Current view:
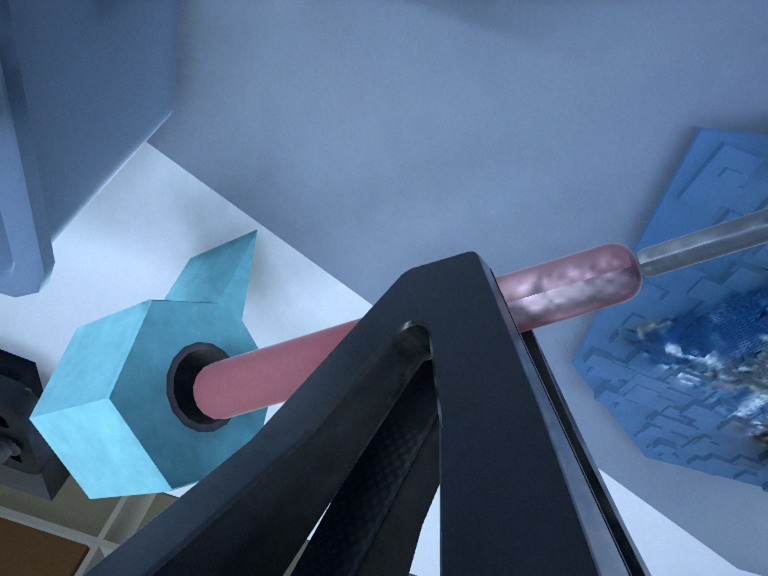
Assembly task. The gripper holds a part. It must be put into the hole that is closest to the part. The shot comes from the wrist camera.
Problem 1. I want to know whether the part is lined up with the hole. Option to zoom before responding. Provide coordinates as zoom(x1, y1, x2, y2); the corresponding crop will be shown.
zoom(140, 310, 330, 500)
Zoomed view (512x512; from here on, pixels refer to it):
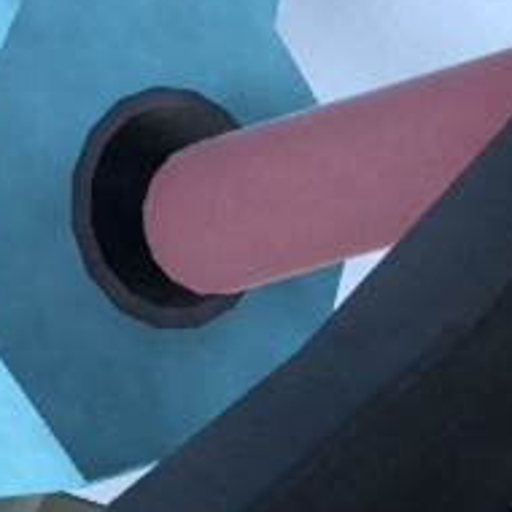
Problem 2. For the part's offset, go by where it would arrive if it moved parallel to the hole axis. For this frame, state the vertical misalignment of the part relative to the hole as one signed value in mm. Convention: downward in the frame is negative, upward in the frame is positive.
-2 mm
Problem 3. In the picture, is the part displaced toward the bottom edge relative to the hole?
Yes
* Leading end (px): [191, 224]
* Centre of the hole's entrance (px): [177, 205]
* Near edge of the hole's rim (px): [90, 224]
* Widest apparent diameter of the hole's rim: 202 px
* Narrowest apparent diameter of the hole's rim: 164 px
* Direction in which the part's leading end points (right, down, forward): [-0.82, 0.30, 0.48]
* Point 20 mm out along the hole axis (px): [364, 160]
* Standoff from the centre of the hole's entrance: 1 mm
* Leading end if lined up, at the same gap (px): [189, 202]
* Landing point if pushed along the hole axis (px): [179, 227]
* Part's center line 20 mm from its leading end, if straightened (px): [381, 181]
